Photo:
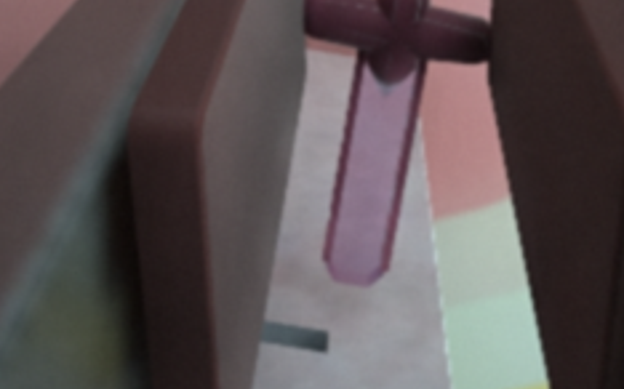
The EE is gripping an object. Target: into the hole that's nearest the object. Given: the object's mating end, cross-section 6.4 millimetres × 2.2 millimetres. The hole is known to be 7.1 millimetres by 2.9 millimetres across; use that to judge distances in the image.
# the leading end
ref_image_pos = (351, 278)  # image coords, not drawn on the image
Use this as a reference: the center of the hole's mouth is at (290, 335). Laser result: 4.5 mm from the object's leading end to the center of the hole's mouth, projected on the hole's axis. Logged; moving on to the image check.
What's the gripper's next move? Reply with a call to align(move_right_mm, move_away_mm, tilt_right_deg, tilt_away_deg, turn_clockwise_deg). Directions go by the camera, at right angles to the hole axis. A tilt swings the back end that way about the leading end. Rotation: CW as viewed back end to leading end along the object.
align(-4.7, -3.8, 1, 0, 0)
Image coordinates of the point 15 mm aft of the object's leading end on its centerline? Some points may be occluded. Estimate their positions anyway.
(377, 134)
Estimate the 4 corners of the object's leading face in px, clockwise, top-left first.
(323, 267), (380, 276), (380, 289), (322, 280)
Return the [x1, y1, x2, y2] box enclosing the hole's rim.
[250, 318, 329, 353]
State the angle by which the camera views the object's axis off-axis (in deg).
56
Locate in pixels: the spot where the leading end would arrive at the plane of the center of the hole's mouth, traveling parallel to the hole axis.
(344, 319)
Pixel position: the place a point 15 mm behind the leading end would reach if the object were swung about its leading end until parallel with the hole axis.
(379, 134)
